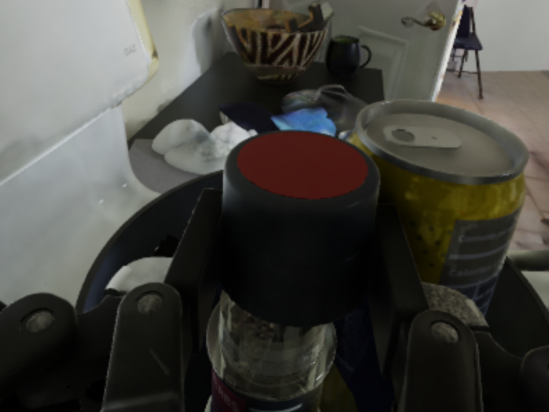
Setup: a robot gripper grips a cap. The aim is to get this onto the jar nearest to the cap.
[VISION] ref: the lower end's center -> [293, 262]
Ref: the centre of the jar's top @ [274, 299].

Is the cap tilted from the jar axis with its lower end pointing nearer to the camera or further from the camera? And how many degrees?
1° nearer
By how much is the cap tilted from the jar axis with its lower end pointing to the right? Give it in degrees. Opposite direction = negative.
1
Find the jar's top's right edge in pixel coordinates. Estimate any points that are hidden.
[329, 306]
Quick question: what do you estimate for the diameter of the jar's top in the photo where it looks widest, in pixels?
110
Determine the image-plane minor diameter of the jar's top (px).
90
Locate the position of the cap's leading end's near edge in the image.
[288, 327]
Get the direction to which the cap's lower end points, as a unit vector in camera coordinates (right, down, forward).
[-0.06, 0.93, 0.36]
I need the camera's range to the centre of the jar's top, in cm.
14.6 cm
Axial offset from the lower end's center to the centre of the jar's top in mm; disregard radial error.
15 mm
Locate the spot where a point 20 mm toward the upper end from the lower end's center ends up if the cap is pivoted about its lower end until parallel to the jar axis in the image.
[299, 206]
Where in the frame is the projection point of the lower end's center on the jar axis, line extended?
[278, 261]
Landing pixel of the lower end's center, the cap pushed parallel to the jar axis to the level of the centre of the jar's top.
[288, 301]
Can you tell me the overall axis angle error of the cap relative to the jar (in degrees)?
1
